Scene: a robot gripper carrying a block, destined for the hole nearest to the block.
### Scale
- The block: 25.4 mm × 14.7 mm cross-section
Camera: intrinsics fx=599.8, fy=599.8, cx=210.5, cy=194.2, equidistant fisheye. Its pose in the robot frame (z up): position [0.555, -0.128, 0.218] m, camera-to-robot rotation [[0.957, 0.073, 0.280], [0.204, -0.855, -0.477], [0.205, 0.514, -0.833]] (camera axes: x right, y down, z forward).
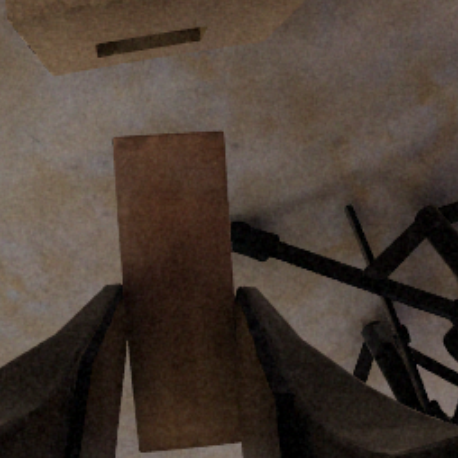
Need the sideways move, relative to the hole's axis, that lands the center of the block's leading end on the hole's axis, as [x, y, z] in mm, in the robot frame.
[-0.3, 0.7, 1.3]
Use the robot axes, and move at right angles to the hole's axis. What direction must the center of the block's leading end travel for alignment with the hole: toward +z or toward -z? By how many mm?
+z, 1 mm
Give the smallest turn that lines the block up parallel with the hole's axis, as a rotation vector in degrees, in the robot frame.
[-1, 3, 6]
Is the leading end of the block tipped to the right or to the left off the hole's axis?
Right
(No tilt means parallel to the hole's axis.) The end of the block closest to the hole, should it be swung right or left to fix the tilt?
It should be swung left.
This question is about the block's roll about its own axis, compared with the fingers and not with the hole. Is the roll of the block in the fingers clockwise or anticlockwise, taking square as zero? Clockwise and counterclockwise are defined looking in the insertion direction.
Clockwise
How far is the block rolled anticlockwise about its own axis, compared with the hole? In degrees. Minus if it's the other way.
0
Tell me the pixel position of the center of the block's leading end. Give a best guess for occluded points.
[166, 135]
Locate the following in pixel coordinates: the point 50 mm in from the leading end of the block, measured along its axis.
[180, 341]
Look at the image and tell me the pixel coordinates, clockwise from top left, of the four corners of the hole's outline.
[93, 44], [208, 25], [200, 40], [97, 57]
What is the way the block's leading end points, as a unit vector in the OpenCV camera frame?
[-0.06, -1.00, -0.04]
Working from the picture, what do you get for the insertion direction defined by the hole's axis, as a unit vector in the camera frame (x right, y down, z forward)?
[-0.18, -0.98, -0.05]
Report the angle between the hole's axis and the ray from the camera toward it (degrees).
78 degrees
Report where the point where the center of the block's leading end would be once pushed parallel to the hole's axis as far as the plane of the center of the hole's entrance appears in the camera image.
[150, 43]
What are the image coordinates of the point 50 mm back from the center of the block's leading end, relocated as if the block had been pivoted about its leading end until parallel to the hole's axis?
[204, 338]
